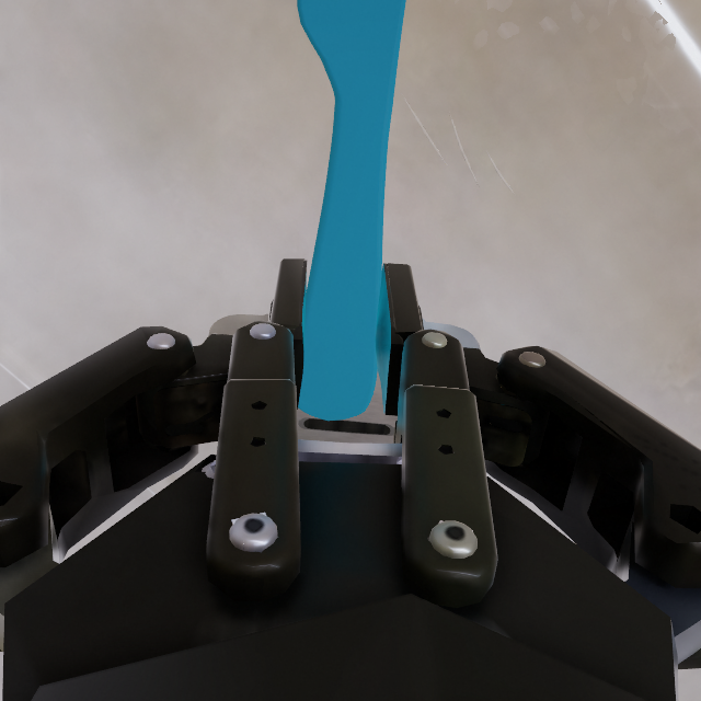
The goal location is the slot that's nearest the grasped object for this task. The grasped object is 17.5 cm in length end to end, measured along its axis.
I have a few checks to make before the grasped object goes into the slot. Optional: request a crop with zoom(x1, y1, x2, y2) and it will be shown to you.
zoom(120, 110, 490, 480)
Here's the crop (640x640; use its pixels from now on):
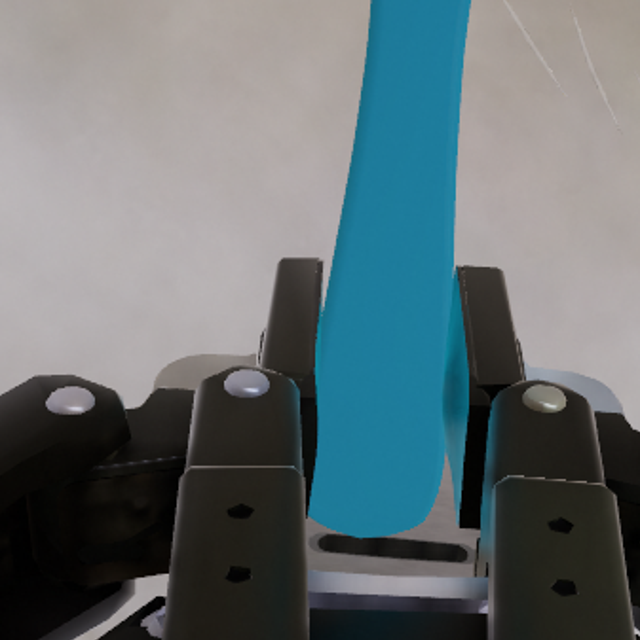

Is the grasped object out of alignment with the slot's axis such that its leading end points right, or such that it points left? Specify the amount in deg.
1° left

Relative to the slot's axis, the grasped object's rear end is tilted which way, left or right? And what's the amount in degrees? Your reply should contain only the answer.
1° right

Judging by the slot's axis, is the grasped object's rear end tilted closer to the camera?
yes

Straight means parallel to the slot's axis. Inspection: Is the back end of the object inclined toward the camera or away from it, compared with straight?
The back end is inclined 14° toward the camera.

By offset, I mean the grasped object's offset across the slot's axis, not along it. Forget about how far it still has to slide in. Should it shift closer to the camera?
No

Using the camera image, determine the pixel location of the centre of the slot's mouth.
x=393, y=547

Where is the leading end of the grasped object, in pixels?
x=362, y=530

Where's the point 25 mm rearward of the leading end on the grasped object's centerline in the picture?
x=375, y=405

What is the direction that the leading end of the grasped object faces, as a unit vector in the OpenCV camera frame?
[-0.10, 0.83, 0.55]

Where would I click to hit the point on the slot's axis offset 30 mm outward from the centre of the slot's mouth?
x=410, y=386

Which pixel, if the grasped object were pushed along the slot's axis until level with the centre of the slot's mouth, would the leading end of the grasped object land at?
x=358, y=566

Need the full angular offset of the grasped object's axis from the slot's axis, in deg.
14
